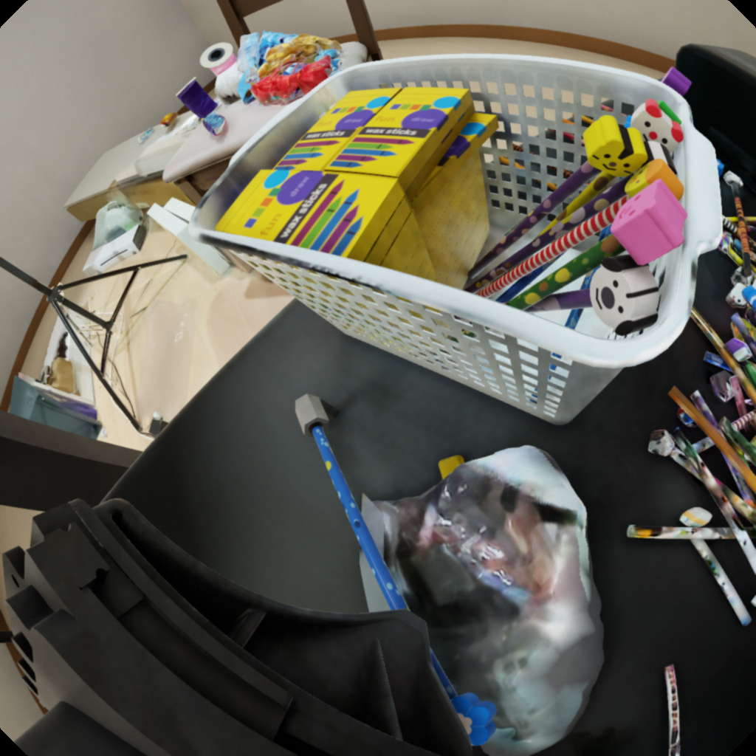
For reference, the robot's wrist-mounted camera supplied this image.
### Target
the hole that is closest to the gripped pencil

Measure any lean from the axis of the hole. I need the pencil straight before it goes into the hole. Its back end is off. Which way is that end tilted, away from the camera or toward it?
Toward the camera.
